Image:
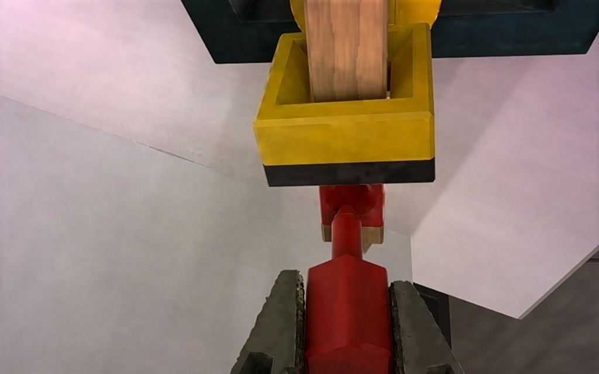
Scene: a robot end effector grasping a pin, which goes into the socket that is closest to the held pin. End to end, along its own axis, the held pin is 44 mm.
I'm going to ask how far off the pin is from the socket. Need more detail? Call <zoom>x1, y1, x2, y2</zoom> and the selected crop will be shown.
<zoom>250, 130, 440, 320</zoom>
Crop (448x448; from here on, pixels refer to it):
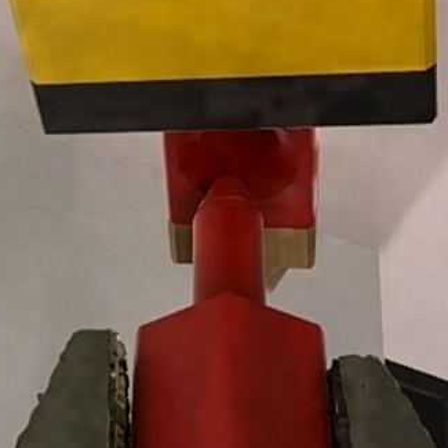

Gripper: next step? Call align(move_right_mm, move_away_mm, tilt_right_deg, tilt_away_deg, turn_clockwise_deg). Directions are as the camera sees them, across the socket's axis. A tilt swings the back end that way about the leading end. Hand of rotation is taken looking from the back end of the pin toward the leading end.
align(0.7, -2.0, -5, 0, 0)
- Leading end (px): (227, 186)
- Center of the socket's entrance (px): (238, 158)
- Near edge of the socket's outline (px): (242, 116)
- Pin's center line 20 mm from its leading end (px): (229, 336)
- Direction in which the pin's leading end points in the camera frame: [0.05, -0.68, 0.73]
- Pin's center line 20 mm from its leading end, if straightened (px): (211, 333)
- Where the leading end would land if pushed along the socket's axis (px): (229, 171)
